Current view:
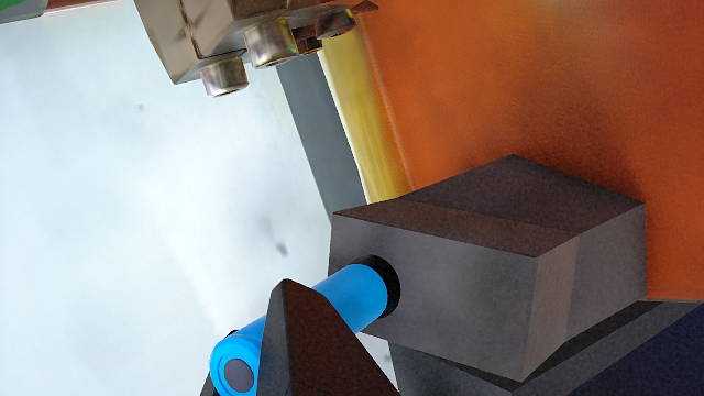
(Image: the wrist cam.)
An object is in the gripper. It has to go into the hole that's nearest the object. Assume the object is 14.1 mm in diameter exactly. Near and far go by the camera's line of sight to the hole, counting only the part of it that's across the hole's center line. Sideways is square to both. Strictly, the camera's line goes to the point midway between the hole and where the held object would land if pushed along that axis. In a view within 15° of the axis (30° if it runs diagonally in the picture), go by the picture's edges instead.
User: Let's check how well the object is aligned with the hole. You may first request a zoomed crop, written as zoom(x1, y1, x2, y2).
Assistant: zoom(310, 230, 440, 360)
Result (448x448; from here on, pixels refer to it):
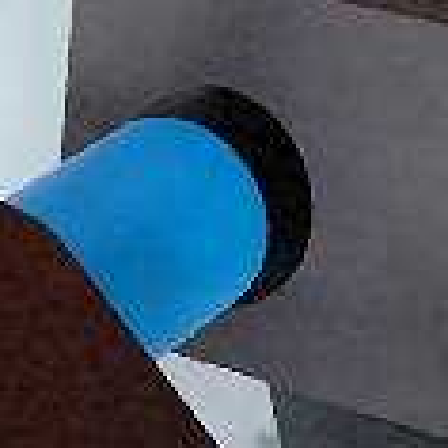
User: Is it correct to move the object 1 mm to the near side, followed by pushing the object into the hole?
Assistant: Not yet. Tilt the object's rear end 6° toward the top of the picture and 2° to the far side, pivoting on its leading end. Then make that move, and push it straight in.
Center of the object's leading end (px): x=179, y=212
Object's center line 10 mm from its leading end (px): x=111, y=259
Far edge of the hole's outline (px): x=128, y=231
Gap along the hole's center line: 4 mm
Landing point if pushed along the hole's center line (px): x=205, y=201
